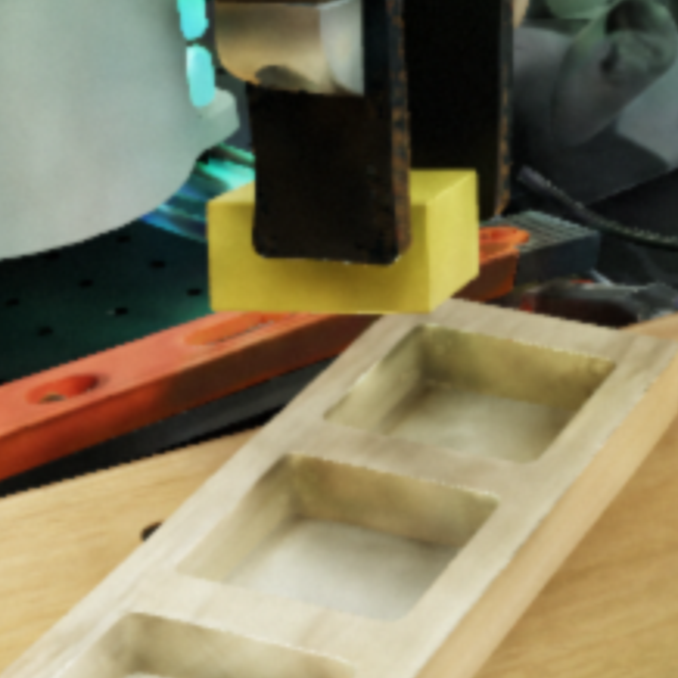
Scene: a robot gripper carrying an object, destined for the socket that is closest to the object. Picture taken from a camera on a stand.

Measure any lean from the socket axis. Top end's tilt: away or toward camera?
away

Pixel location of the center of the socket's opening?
(339, 533)

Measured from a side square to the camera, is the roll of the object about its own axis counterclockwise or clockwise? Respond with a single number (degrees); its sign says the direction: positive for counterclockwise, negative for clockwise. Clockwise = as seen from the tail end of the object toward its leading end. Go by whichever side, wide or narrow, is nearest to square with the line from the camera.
-18

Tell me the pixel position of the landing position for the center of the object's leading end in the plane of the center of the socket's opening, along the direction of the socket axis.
(359, 529)

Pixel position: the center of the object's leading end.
(348, 293)

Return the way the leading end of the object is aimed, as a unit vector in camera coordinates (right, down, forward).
[0.04, 0.97, 0.24]

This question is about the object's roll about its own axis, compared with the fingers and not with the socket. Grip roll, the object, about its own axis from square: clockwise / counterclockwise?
counterclockwise

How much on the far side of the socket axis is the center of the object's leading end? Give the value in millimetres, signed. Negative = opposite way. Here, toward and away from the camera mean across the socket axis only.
0.8

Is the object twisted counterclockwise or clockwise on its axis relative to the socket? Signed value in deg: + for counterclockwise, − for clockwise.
10

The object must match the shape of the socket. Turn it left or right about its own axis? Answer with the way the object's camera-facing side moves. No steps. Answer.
left

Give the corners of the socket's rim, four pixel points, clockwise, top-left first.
(165, 571), (286, 453), (506, 496), (400, 624)
